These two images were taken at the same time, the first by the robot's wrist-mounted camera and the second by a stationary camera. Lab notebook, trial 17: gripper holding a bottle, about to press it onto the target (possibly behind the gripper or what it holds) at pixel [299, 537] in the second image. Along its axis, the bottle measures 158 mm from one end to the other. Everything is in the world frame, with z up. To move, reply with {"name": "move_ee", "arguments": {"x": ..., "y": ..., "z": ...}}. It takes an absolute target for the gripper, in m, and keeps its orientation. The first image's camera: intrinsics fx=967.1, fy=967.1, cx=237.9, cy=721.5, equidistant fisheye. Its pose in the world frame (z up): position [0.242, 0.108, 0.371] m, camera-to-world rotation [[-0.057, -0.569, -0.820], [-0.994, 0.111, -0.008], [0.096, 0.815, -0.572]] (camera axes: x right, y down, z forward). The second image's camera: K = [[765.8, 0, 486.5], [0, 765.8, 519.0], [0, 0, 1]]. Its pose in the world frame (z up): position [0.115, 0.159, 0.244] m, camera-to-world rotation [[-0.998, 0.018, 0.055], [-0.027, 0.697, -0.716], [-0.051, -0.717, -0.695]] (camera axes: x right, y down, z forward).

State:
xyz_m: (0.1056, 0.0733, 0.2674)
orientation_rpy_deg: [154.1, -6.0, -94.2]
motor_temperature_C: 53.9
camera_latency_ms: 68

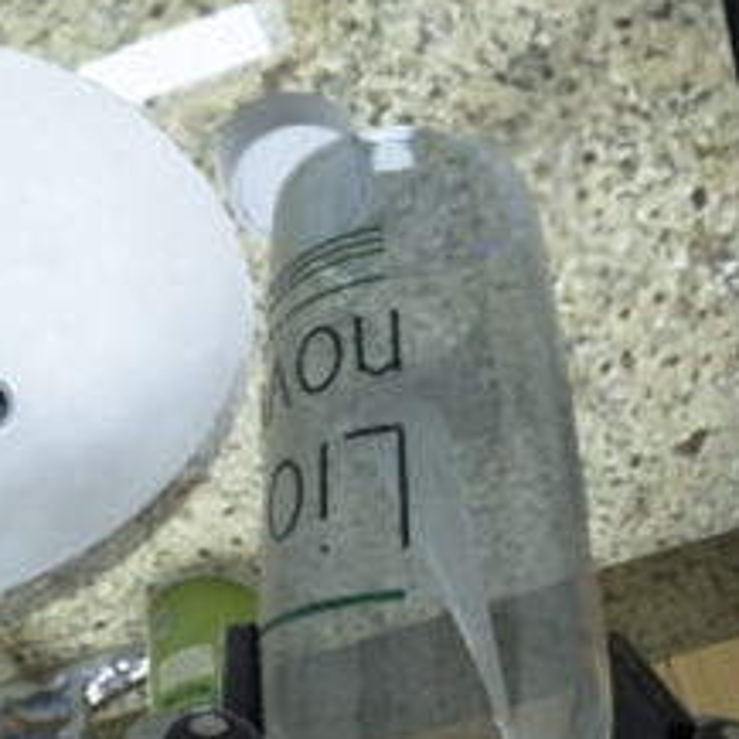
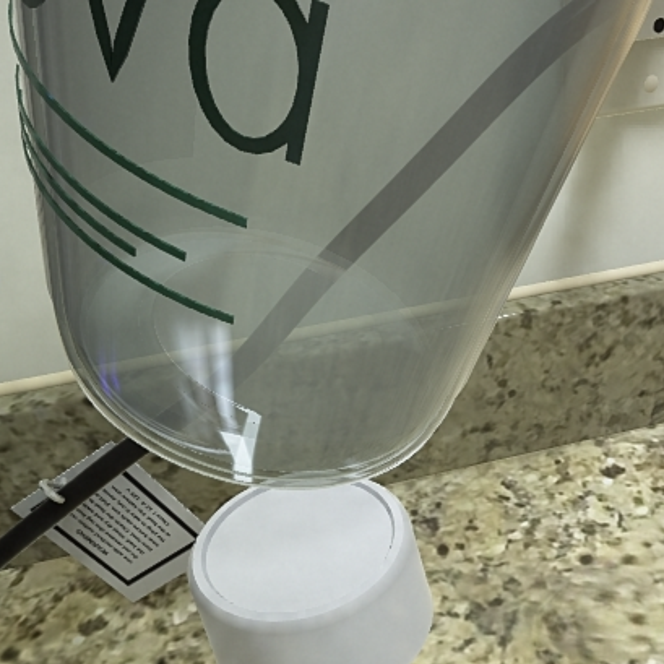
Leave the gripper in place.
{"name": "move_ee", "arguments": {"x": 0.1056, "y": 0.0733, "z": 0.2674}}

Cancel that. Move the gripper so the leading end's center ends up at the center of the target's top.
{"name": "move_ee", "arguments": {"x": 0.1023, "y": 0.0916, "z": 0.2459}}
